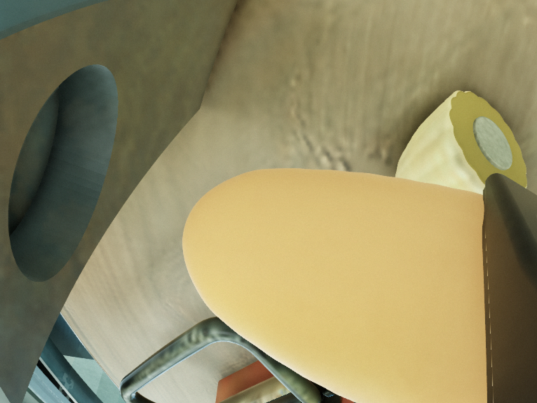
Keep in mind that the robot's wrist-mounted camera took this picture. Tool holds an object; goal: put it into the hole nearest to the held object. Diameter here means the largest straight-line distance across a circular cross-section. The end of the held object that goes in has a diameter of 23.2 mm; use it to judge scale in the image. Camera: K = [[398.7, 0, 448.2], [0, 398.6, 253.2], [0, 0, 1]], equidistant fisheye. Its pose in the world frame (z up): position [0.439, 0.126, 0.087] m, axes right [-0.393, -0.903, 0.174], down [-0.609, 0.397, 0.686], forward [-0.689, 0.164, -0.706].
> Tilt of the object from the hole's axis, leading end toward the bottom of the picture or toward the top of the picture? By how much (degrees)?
2 degrees up
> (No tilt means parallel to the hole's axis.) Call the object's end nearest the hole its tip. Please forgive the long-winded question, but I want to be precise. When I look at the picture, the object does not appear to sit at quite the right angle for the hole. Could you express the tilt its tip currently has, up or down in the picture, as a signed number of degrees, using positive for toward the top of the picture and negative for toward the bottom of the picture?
+2°
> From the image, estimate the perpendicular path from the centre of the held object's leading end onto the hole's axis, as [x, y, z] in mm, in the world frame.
[0.6, -0.9, -0.2]
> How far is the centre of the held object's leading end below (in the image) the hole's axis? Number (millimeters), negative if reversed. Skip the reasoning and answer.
0.9
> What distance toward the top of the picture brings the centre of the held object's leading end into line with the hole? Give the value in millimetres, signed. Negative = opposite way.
0.9
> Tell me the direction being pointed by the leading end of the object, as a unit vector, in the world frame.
[0.81, 0.58, -0.09]
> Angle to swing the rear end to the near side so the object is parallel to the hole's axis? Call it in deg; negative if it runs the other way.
-5
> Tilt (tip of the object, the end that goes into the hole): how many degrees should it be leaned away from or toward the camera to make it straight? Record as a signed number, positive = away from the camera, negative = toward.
-5°
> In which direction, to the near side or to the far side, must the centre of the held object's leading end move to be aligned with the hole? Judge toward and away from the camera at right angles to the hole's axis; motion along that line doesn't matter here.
near side
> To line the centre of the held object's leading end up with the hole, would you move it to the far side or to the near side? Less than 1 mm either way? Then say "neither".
neither
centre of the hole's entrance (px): (69, 173)
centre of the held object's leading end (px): (187, 222)
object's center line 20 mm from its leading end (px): (328, 272)
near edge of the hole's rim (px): (19, 153)
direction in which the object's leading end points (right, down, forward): [-0.86, -0.32, -0.40]
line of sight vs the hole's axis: 63 degrees
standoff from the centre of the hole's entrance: 18.7 mm
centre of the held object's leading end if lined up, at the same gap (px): (189, 215)
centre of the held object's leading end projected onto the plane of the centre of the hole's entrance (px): (69, 181)
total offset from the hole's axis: 1.1 mm
